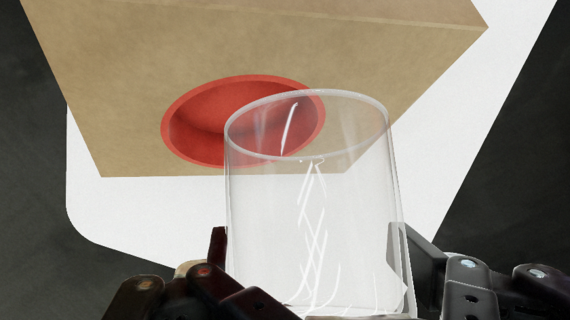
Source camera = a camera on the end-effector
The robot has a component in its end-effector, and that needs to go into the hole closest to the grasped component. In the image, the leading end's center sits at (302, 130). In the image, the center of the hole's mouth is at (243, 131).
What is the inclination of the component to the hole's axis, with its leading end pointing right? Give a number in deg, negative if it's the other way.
7
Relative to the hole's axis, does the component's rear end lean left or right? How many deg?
Left, 7°
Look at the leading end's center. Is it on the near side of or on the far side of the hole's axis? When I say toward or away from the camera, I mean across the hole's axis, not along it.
Near side
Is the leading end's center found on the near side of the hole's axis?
Yes
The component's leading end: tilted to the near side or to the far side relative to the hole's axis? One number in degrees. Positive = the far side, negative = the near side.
-8
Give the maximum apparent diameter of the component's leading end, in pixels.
165 px
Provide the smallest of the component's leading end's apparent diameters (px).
68 px
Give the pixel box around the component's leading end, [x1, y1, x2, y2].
[224, 87, 388, 157]
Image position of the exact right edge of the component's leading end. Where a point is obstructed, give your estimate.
(385, 124)
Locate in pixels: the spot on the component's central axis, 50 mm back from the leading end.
(310, 228)
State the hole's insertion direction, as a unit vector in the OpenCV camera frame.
[-0.10, -0.88, 0.47]
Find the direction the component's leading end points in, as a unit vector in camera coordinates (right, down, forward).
[-0.01, -0.94, 0.33]
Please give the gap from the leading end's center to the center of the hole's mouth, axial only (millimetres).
9.9 mm
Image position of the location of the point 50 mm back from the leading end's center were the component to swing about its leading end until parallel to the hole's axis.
(324, 224)
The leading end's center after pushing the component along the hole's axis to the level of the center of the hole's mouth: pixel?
(299, 114)
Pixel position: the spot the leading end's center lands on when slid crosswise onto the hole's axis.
(245, 147)
